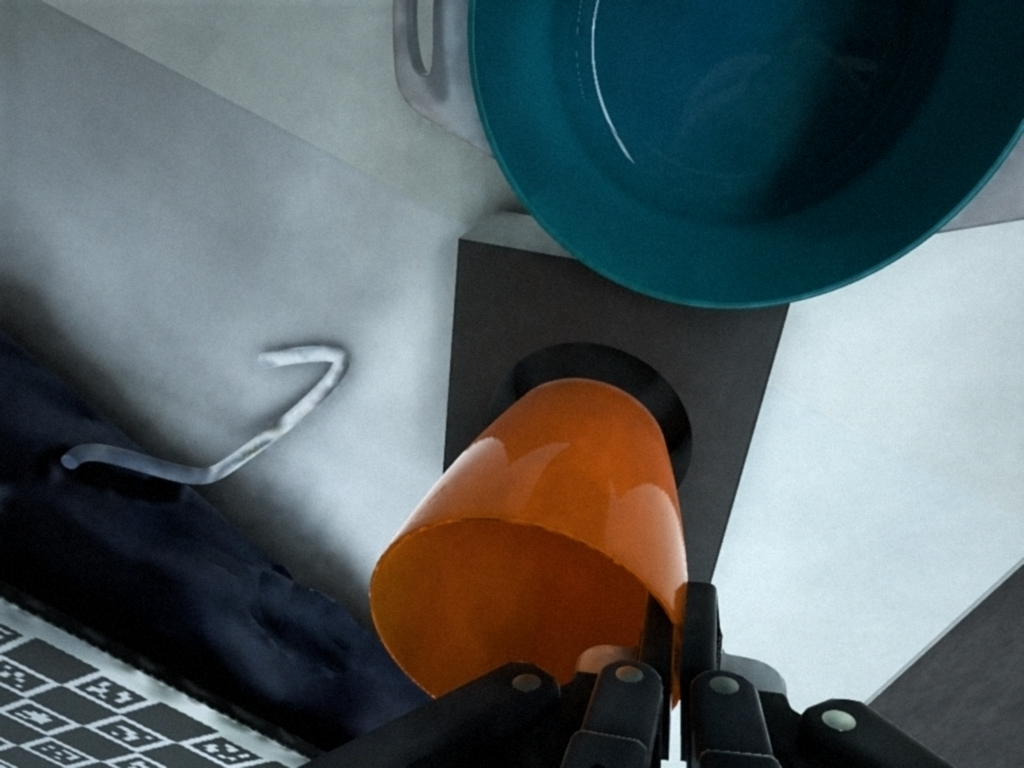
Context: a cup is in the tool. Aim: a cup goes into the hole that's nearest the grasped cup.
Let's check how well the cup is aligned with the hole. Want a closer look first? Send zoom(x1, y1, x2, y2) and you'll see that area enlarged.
zoom(320, 180, 870, 730)
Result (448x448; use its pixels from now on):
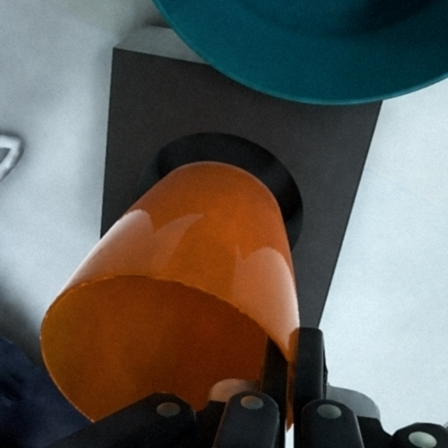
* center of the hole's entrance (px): (216, 210)
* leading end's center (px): (215, 216)
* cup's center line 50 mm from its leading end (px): (185, 306)
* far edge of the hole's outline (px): (192, 274)
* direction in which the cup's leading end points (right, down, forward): [0.27, -0.52, 0.81]
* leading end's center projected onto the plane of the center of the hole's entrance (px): (217, 211)
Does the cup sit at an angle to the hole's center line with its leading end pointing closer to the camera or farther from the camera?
closer
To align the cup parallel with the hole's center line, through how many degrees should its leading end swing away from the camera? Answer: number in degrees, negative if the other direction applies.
6.9
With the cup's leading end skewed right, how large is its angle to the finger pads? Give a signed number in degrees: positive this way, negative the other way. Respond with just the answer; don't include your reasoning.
3.1
